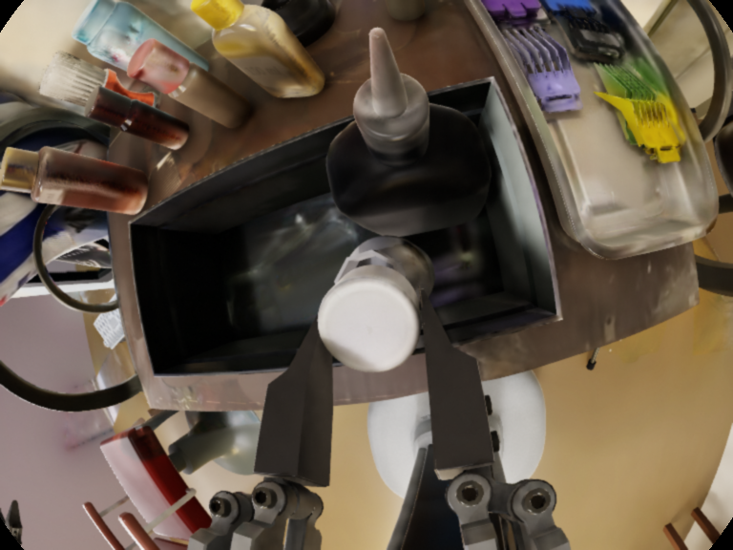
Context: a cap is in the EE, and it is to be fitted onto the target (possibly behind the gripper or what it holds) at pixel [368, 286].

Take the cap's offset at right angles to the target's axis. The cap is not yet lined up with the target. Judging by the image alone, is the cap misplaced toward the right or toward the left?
Toward the right

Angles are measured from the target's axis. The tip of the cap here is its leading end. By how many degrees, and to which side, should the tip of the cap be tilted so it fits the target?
7° to the right

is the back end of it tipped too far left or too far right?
right

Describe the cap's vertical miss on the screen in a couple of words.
Too far down

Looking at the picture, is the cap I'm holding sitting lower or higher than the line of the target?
lower

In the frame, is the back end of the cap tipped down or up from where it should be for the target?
down

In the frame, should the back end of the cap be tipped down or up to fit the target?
up
